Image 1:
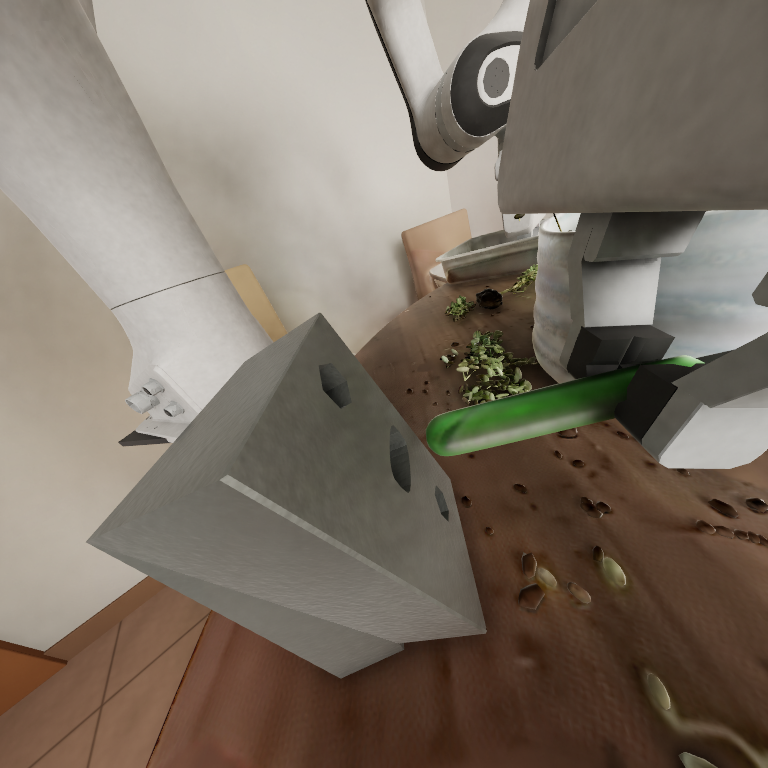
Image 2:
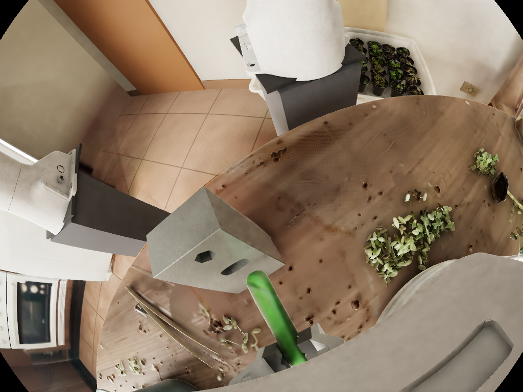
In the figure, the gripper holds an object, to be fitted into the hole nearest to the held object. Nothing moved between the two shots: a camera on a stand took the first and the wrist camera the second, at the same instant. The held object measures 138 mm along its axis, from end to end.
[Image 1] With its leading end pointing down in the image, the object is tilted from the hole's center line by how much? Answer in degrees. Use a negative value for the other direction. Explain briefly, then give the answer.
Leading end at x=427, y=438
50 mm back along its center line: x=601, y=398
If it were straight, that would be at x=593, y=373
The difference has a component of 26.5 px down in the image
At about 3.89 px/mm, that's 26.5 / 3.89 = 6.8 mm
Its tail end leans asin(6.8 / 50) = 8° that way, so its leading end points up in the image
Answer: -8
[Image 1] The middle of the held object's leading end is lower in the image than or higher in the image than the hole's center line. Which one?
Higher
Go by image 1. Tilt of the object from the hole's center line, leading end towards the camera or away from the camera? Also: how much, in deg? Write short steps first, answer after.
If it were straight, the object would be seen about 76° from end-on
It's seen about 80° from end-on
Its tail end leans 80 - 76 = 4° away from the camera, so its leading end points towards the camera
Answer: Towards, 4°
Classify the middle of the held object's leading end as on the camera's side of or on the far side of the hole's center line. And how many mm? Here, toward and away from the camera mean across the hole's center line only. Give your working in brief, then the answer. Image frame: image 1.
Image 1: leading end at x=427, y=438, hole at x=400, y=456
Image 2: leading end at x=253, y=272, hole at x=235, y=267
Let g be the gap along the axis, d the offset away from image 1's camera, and s the offset downward in image 1
s ≈ -2.2 mm
In image 1 it looks 10.7 mm out along the axis: 0.93 g + 0.36 d + 0.01 s = 10.7
In image 2 it looks 9.5 mm across the axis (right is positive): 0.91 d - 0.41 s = 9.5
Solving: g = 7.9 mm, d = 9.4 mm
Answer: Far side, 9.4 mm
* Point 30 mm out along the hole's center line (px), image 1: x=497, y=419
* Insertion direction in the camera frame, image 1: [-0.85, 0.42, 0.31]
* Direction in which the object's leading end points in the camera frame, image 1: [-0.91, 0.29, 0.29]
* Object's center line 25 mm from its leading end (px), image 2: x=269, y=305
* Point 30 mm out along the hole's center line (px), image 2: x=253, y=306
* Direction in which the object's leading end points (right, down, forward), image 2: [-0.43, -0.76, 0.49]
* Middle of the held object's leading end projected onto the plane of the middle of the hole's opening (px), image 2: x=248, y=262
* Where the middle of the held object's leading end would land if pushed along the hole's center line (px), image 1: x=406, y=446
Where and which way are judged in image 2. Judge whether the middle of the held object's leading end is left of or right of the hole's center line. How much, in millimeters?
Right, 9.5 mm
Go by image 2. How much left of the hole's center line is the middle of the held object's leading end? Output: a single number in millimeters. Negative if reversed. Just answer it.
-9.5
